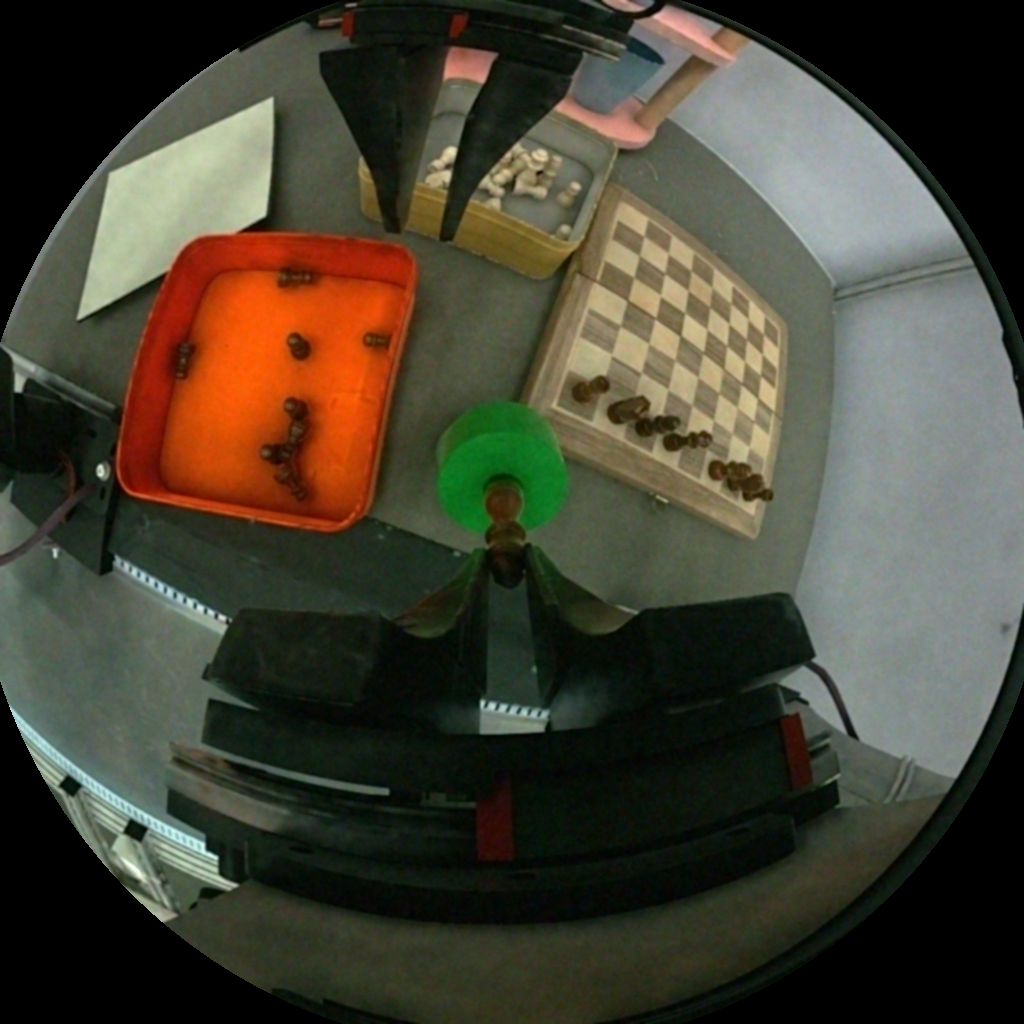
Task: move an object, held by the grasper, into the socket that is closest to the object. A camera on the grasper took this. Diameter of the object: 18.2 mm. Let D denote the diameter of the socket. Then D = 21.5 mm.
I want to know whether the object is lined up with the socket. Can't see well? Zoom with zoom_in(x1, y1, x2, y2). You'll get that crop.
zoom_in(380, 430, 590, 640)
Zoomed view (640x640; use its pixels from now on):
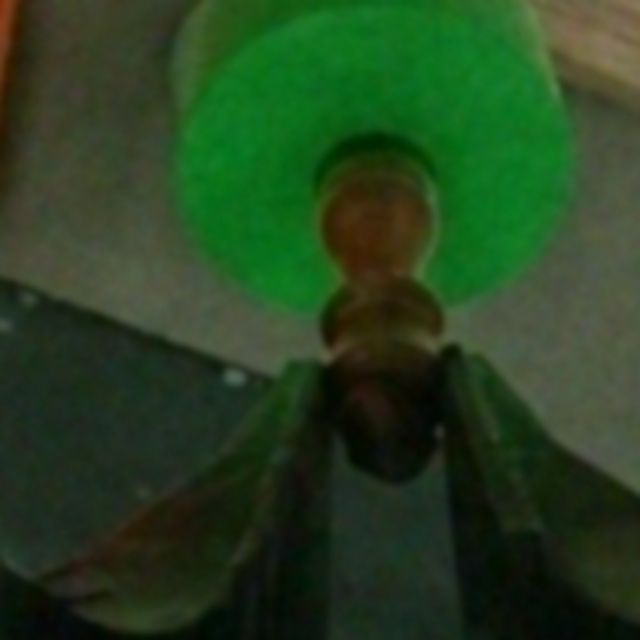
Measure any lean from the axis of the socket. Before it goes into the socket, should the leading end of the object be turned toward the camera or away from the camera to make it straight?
toward
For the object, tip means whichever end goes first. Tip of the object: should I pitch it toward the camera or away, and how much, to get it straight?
Toward, 4°
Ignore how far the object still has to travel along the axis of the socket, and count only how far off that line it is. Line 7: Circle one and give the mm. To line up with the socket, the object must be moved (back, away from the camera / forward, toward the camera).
Back, away from the camera, 8.7 mm
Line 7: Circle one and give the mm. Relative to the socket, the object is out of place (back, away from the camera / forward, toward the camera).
Forward, toward the camera, 8.7 mm
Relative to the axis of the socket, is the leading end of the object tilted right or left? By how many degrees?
right, 1°
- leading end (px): (376,199)
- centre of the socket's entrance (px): (375,183)
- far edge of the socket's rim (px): (378,230)
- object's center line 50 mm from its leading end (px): (387,432)
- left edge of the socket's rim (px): (312,187)
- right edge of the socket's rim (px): (437,179)
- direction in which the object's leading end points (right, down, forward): [-0.04, -0.60, 0.80]
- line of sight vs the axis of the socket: 38°
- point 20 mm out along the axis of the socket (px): (380,261)
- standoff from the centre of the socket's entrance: 15.2 mm
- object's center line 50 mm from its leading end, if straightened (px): (393,451)
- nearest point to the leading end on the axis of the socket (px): (379,241)
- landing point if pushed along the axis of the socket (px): (373,142)
